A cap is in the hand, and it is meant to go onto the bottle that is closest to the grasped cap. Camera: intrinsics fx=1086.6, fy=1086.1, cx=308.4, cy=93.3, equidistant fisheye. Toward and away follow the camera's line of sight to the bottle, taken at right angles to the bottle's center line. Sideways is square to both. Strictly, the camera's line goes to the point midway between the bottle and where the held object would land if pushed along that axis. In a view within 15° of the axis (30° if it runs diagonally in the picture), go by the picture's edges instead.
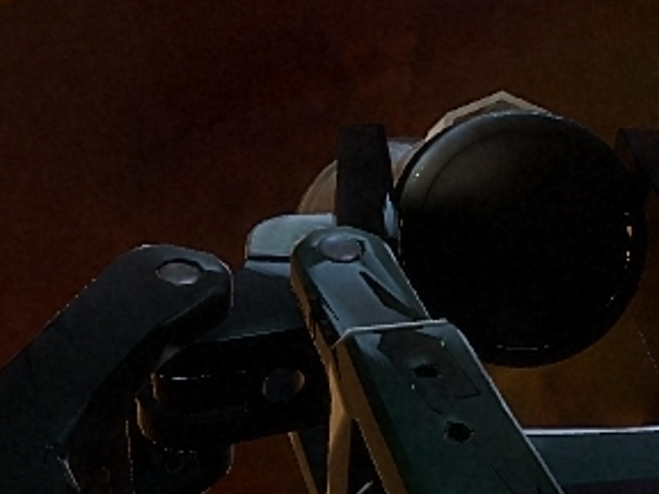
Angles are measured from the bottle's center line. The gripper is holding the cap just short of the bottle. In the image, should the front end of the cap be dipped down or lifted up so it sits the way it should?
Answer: down
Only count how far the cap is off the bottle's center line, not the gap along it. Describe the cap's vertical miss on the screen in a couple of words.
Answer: Too far down
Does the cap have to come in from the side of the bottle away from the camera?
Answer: No
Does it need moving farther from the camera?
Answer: Yes.
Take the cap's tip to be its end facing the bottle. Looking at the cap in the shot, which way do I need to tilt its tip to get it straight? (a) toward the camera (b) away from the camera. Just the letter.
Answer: a
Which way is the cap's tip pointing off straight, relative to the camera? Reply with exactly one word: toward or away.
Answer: away
